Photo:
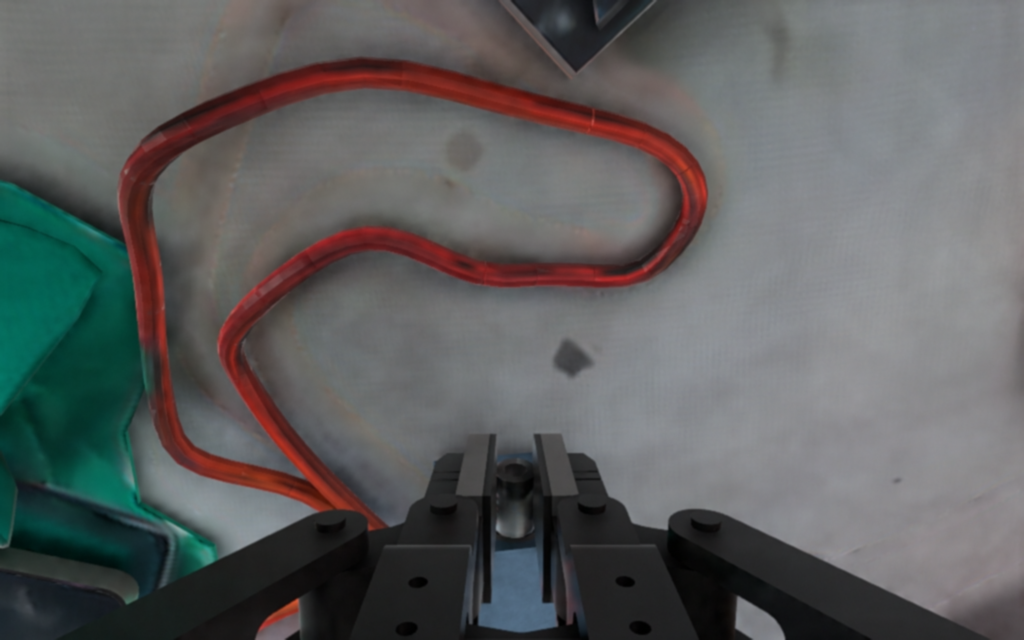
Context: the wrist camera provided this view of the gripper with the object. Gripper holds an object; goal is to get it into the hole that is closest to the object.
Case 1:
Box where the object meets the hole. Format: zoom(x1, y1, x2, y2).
zoom(420, 420, 590, 590)
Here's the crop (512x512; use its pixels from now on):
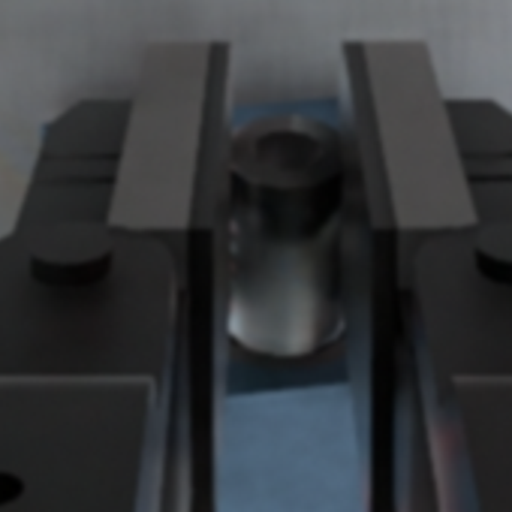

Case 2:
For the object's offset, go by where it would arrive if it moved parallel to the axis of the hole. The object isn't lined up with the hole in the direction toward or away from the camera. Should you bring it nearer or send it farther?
Farther

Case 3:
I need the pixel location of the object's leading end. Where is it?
[285, 326]

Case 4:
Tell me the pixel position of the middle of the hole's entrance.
[283, 300]

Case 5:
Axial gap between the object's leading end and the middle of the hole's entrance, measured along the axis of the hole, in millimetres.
1.6 mm

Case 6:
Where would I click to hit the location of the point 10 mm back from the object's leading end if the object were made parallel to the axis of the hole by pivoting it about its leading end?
[285, 224]

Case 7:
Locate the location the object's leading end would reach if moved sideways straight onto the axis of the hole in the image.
[283, 284]

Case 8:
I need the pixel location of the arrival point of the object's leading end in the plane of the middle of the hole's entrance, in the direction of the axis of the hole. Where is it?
[285, 342]
